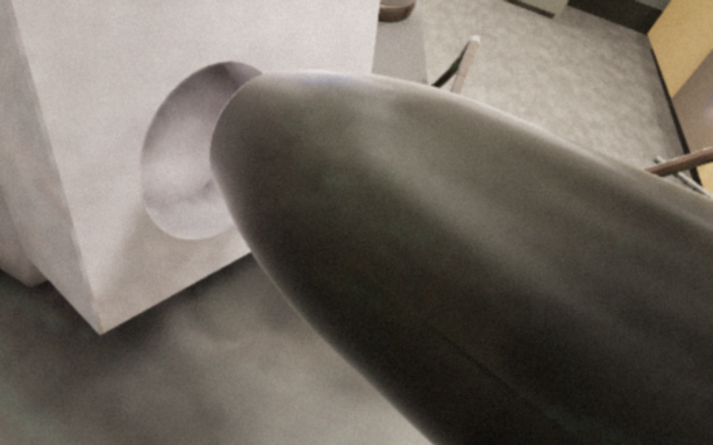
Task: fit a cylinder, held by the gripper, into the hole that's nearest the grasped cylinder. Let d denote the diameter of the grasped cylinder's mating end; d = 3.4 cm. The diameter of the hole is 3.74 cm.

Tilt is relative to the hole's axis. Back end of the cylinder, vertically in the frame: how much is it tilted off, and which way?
4°, down
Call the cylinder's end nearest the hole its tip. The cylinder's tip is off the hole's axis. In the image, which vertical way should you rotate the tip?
Down
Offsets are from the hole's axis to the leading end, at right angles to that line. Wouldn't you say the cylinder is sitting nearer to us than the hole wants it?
Yes
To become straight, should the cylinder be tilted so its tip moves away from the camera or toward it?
It should be tilted so its tip moves toward the camera.
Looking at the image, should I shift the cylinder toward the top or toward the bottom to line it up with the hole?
Shift it toward the bottom of the image.
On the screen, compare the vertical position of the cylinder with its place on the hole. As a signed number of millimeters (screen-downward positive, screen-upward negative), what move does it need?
+7.3 mm
